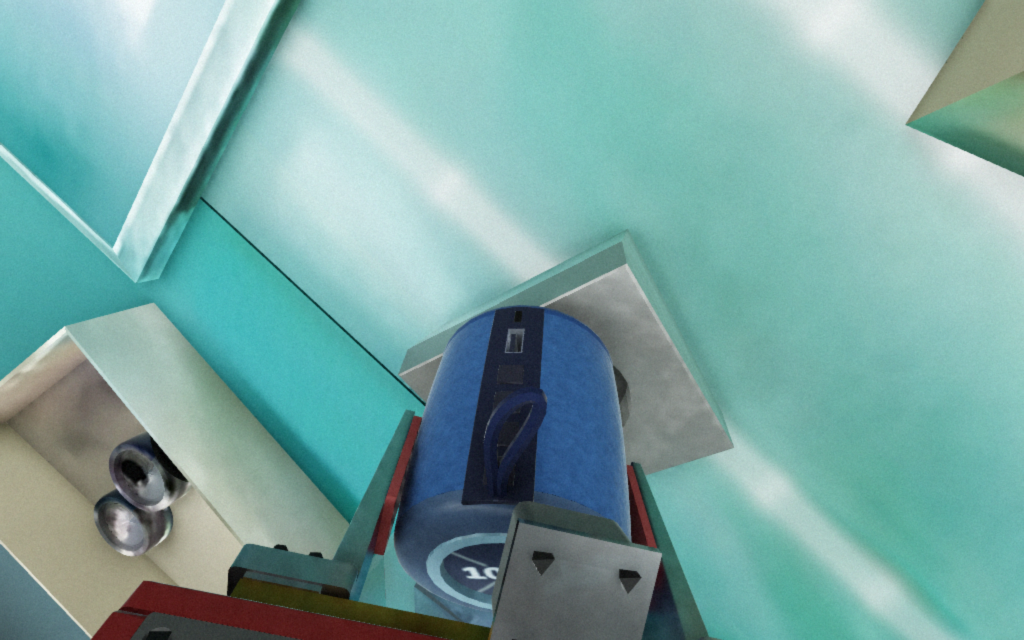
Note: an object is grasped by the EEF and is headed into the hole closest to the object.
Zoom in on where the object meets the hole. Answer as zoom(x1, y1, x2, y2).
zoom(300, 130, 810, 640)
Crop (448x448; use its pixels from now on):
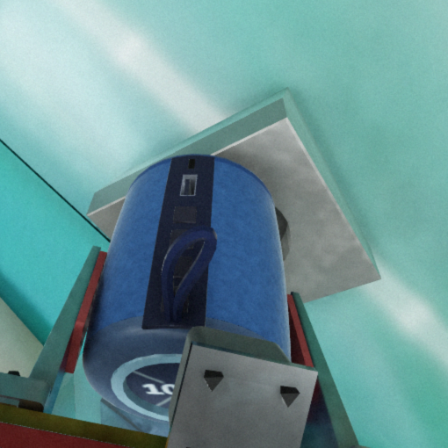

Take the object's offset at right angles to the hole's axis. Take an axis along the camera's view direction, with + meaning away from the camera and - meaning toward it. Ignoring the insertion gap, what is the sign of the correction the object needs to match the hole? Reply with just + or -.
+

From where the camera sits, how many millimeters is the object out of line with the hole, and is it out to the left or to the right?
11.9 mm, to the left

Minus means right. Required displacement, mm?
-11.9 mm

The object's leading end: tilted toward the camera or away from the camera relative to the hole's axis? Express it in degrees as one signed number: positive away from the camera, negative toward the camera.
-3.3

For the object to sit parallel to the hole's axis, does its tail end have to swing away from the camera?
No
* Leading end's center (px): [199, 211]
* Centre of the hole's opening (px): [220, 241]
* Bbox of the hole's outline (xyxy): [152, 186, 291, 287]
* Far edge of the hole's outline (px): [217, 286]
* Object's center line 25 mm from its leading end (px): [196, 249]
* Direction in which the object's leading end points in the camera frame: [0.08, -0.63, 0.77]
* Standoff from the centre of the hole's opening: 8.0 mm
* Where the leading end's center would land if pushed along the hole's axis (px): [200, 200]
